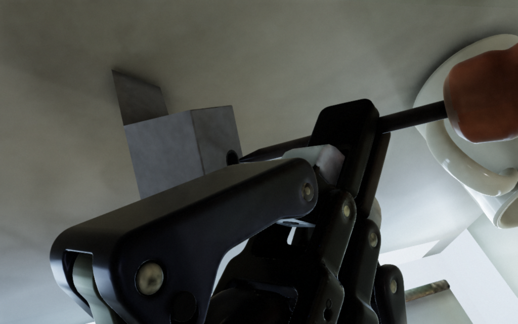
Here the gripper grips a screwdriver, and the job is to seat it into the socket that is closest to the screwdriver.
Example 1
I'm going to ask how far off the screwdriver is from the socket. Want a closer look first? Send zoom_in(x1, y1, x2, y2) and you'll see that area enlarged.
zoom_in(220, 120, 320, 220)
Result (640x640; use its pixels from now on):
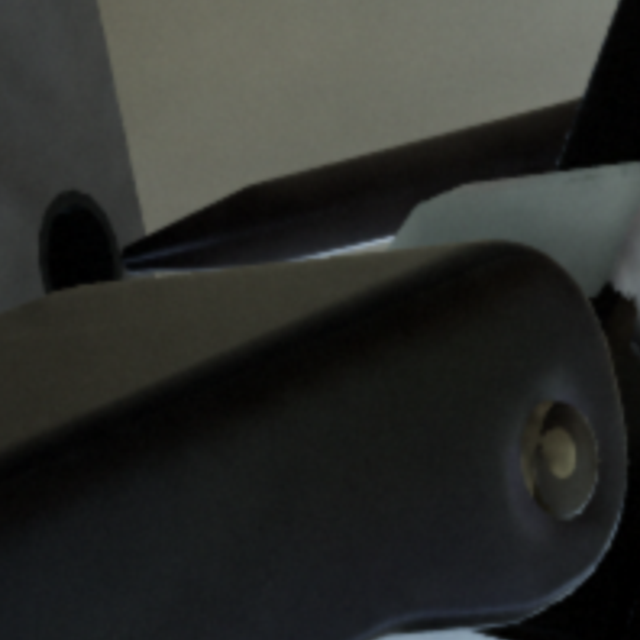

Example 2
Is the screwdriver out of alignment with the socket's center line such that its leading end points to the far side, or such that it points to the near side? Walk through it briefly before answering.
If it were straight, the screwdriver would be seen about 58° from end-on
It's seen about 51° from end-on
Its tail end leans 58 - 51 = 7° to the near side, so its leading end points to the far side
=> far side

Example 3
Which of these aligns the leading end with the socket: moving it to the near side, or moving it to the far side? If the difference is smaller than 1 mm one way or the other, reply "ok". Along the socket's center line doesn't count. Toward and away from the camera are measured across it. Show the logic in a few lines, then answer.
Leading end at (130, 259), socket at (81, 264)
Gap along the axis ≈ 1.5 mm
Pushed straight in, it lands at (111, 262)
Its miss has a component of 30.3 px to the far side
Scale that way ≈ 7.86 px/mm
Offset = 30.3 / 7.86 = 3.9 mm
=> near side
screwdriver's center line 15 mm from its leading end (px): (302, 216)
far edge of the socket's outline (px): (113, 259)
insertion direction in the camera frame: [-0.86, 0.13, 0.49]
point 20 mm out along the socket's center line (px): (340, 224)
